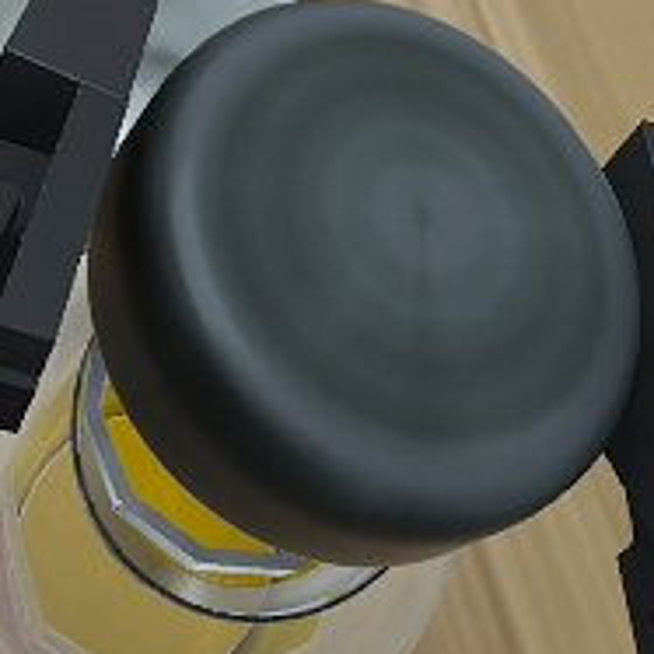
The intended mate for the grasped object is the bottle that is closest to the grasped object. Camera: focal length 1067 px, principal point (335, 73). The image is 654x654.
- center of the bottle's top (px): (266, 378)
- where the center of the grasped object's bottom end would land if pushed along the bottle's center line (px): (286, 363)
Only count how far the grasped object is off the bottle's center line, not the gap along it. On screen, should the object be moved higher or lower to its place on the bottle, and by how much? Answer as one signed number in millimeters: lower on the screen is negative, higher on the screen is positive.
-1.6 mm
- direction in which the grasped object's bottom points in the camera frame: [-0.42, 0.51, 0.75]
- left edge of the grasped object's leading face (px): (85, 242)
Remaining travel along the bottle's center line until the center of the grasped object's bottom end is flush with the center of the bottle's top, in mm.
Unclear from nearly end-on: probably 19 to 31 mm. A look from the side would settle it.
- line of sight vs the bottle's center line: 15 degrees
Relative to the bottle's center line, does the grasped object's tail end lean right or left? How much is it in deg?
13 degrees right
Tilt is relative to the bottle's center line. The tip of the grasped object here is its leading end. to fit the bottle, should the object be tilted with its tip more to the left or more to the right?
right
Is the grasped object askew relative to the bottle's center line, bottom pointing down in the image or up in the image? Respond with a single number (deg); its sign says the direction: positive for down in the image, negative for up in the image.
5
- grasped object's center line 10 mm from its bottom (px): (404, 234)
